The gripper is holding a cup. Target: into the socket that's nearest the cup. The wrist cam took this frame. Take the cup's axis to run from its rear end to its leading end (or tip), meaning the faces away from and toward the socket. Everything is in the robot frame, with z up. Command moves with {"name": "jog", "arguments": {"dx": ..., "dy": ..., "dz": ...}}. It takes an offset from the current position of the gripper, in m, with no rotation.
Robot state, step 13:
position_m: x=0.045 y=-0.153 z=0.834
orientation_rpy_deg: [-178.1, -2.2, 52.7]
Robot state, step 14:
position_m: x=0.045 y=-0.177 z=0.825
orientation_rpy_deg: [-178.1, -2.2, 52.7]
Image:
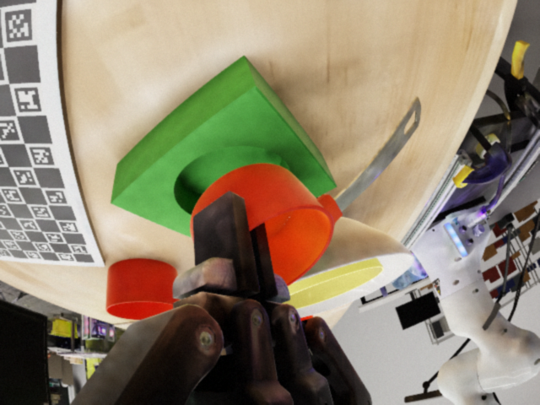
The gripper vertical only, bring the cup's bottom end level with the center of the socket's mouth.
{"name": "jog", "arguments": {"dx": 0.000, "dy": 0.000, "dz": -0.017}}
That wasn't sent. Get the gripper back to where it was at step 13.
{"name": "jog", "arguments": {"dx": 0.000, "dy": 0.024, "dz": 0.009}}
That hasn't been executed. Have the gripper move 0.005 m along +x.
{"name": "jog", "arguments": {"dx": 0.005, "dy": 0.000, "dz": 0.000}}
